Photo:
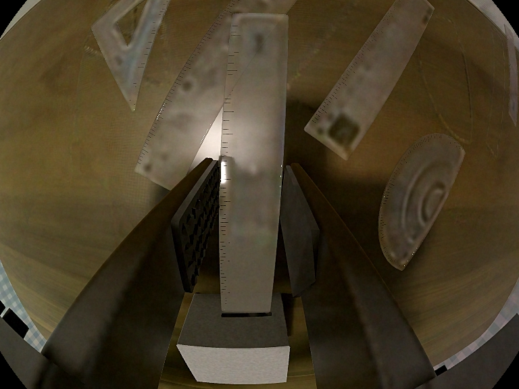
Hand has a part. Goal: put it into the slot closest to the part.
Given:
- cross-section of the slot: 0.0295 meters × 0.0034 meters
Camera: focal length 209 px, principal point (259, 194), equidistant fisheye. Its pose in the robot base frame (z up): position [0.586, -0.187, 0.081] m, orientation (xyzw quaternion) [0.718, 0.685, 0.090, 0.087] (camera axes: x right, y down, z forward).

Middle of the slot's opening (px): (246, 315)
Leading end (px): (245, 312)
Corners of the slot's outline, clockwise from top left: (221, 313), (271, 311), (271, 316), (220, 317)
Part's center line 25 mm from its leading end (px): (246, 277)
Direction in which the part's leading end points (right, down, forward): [-0.05, 0.98, 0.18]
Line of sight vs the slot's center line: 43°
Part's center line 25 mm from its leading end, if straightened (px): (241, 279)
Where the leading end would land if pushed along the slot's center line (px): (246, 315)

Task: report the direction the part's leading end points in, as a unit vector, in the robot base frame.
[0.99, -0.10, 0.07]

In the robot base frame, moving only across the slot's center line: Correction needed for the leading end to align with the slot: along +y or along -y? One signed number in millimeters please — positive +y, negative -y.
+0.1

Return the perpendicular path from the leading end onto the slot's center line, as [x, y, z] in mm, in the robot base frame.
[0.0, 0.1, -0.4]

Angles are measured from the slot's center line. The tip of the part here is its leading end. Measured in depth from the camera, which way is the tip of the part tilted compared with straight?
Toward the camera

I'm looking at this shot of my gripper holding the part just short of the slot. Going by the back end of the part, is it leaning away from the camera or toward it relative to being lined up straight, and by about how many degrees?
Away from the camera, 3°

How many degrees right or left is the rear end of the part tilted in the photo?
6° right.

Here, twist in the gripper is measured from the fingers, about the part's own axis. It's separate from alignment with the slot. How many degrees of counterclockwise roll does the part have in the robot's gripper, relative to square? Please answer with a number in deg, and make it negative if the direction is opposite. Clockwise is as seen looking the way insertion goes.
0

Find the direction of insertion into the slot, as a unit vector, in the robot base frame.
[1.00, 0.00, 0.00]
